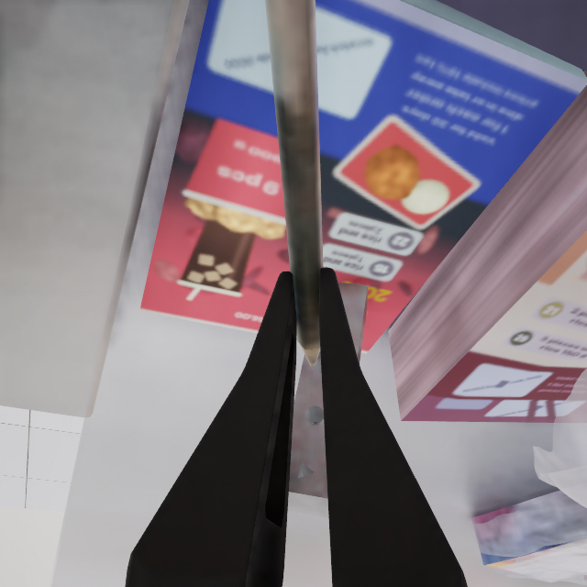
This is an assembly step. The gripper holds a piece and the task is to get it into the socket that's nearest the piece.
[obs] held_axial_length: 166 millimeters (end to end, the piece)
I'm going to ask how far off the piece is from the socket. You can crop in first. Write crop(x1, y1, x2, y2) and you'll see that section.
crop(230, 310, 380, 460)
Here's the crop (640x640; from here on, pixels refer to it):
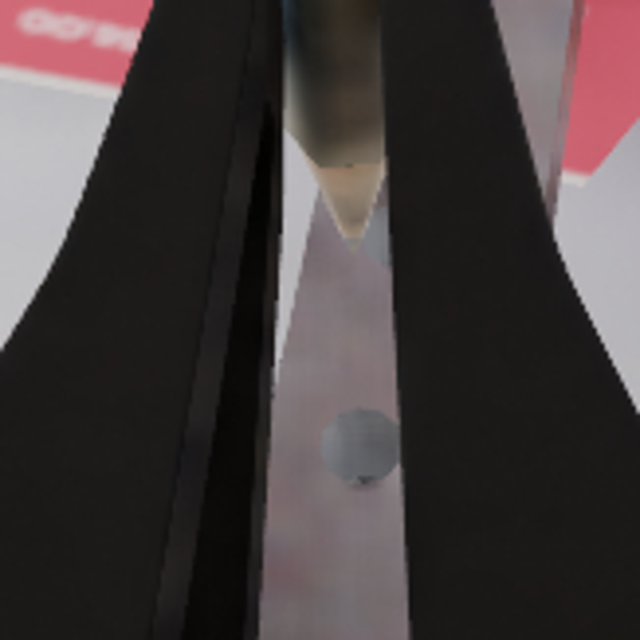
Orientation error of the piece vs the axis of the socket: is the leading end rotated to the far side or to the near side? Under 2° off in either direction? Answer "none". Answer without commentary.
Near side
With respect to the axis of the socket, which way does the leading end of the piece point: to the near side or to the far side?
Near side
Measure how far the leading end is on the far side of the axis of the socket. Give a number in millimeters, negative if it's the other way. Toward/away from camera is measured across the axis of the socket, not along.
+5.5
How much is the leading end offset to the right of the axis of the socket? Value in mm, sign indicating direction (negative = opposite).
+0.5
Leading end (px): (354, 259)
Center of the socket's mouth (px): (361, 445)
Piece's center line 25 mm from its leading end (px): (340, 38)
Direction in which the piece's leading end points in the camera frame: [0.06, 0.68, 0.73]
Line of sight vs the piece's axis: 35°
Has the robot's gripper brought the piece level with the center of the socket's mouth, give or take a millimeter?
No
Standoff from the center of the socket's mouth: 19.2 mm
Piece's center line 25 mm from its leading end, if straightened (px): (339, 62)
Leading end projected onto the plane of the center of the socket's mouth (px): (363, 382)
